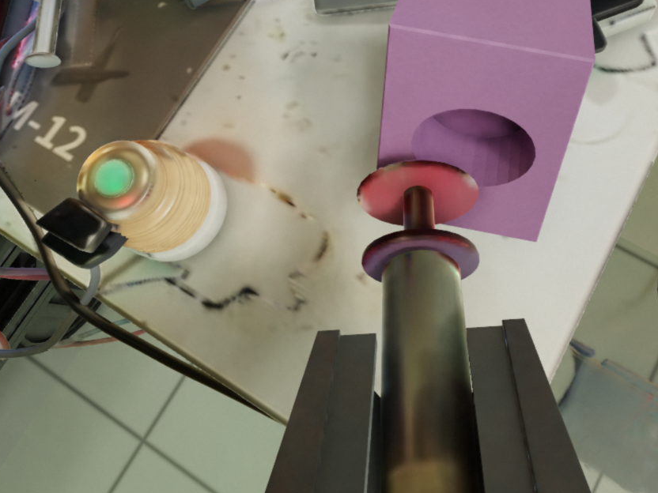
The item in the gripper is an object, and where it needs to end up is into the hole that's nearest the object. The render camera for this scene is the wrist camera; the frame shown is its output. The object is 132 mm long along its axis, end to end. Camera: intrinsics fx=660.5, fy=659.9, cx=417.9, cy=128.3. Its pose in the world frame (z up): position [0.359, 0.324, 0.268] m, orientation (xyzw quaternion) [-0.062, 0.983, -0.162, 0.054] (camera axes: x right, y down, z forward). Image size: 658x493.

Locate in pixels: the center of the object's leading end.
(417,189)
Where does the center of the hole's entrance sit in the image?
(472,149)
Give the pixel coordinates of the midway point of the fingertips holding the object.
(424,377)
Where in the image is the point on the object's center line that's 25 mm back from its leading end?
(420,262)
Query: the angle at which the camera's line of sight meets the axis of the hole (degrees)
40
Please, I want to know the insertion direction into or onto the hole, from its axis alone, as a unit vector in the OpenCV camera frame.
[0.16, -0.61, 0.78]
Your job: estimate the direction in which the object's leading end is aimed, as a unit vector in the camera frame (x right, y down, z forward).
[-0.03, -0.67, 0.74]
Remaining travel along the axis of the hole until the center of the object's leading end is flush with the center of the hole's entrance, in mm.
8.9 mm
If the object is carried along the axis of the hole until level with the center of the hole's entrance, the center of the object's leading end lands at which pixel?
(422,168)
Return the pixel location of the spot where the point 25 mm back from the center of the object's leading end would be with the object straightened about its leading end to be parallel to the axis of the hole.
(401,256)
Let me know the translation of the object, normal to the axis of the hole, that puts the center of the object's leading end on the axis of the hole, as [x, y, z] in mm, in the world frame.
[-14.1, -5.1, 7.6]
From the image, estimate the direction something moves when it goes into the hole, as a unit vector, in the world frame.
[0.00, -0.84, -0.55]
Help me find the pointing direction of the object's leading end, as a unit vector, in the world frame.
[0.20, -0.86, -0.48]
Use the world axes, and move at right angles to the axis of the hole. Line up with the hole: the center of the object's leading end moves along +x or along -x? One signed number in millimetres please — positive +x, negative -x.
-14.1
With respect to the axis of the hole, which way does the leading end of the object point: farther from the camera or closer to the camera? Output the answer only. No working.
closer
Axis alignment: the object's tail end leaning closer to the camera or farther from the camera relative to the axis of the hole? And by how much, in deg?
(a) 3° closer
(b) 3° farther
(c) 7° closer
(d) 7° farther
b
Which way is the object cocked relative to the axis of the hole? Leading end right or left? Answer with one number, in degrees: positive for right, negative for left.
-12
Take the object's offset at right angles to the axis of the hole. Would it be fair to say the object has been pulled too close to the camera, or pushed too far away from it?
pushed
